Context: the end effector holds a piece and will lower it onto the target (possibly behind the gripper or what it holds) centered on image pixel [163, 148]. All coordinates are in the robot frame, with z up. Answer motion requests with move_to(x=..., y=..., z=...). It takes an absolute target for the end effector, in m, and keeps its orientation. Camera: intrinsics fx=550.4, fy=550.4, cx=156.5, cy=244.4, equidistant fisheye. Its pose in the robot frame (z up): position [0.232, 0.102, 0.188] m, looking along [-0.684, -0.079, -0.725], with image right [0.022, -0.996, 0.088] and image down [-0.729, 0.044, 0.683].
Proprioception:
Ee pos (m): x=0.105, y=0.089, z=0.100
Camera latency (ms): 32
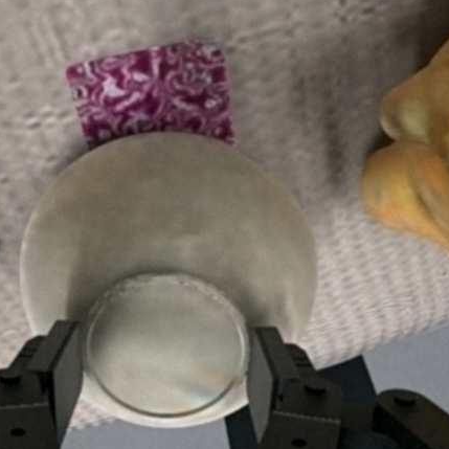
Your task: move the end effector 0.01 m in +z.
move_to(x=0.105, y=0.089, z=0.110)

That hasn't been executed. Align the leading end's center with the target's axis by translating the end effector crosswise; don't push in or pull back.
move_to(x=0.138, y=0.088, z=0.100)
